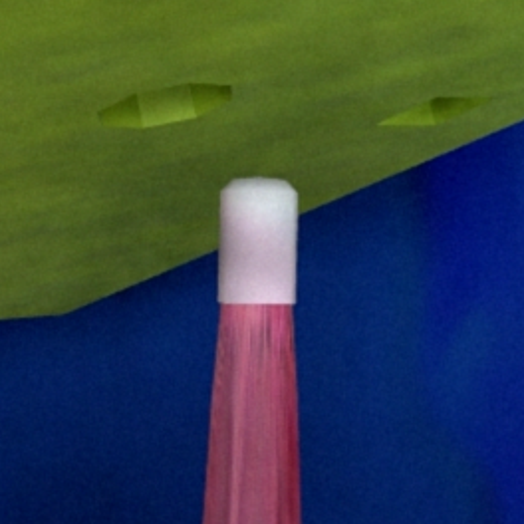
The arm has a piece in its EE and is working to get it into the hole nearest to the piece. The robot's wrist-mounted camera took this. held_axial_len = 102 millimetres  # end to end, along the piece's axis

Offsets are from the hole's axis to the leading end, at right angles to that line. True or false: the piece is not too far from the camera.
True
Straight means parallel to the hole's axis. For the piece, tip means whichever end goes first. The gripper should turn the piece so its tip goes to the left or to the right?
So the tip goes to the left.
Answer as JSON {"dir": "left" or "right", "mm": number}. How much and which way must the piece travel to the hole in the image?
{"dir": "left", "mm": 5.2}
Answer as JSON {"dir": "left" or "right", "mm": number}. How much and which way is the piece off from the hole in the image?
{"dir": "right", "mm": 5.2}
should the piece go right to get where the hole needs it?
no
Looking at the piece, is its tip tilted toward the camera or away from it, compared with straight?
toward
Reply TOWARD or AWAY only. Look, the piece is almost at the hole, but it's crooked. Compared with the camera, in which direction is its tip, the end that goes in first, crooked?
TOWARD
